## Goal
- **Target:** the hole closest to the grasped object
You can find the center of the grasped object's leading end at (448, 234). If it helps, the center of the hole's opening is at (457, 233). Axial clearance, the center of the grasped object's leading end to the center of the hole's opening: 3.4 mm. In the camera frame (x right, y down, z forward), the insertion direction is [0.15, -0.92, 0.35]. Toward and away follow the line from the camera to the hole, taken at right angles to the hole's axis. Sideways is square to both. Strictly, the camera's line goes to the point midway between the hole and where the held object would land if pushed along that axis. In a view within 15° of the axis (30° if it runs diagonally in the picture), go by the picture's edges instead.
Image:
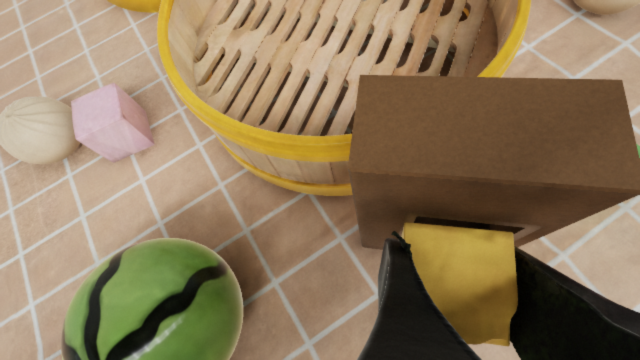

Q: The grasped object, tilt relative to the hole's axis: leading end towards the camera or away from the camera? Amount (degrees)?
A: 4° towards
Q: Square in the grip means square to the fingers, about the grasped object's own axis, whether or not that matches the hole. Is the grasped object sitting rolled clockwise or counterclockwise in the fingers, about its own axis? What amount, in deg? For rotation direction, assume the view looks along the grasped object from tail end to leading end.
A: 13° counterclockwise
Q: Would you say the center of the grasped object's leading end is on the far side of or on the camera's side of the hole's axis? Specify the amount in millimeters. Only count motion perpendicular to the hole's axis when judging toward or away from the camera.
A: 10.8 mm to the camera's side
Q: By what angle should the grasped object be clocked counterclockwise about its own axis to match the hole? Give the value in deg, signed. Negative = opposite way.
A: -2
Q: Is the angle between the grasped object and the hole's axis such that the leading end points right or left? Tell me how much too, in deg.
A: 0°
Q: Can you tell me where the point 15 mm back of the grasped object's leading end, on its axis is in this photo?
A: (447, 275)
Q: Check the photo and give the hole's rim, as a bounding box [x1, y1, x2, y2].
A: [407, 216, 526, 246]
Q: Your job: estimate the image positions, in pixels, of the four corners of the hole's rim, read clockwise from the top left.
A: (416, 216), (526, 227), (490, 246), (407, 237)
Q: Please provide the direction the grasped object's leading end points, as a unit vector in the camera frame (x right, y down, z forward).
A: [0.13, -0.95, 0.29]
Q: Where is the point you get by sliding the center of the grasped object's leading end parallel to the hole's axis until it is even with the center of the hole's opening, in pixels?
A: (448, 225)
